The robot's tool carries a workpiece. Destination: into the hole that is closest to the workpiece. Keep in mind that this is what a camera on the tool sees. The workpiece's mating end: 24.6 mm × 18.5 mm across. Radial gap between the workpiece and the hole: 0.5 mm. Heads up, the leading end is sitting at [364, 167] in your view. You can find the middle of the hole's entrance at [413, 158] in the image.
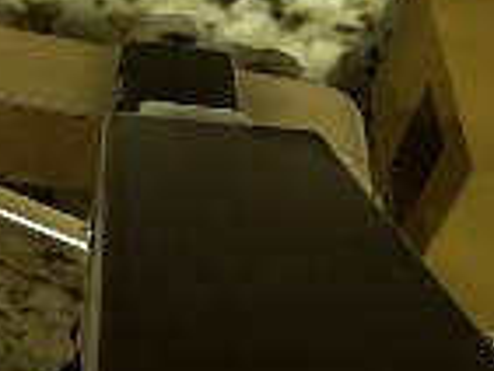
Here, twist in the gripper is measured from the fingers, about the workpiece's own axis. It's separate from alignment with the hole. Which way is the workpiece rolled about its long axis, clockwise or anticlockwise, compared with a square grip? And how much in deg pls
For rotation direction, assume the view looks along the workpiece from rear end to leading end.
1 degree clockwise
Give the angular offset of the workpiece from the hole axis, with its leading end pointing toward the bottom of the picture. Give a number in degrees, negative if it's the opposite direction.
-2
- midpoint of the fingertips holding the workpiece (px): [164, 117]
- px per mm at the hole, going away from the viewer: 1.6
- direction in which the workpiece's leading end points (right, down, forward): [0.98, 0.18, 0.04]
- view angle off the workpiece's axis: 73 degrees
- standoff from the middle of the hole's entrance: 9 mm
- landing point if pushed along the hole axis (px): [406, 176]
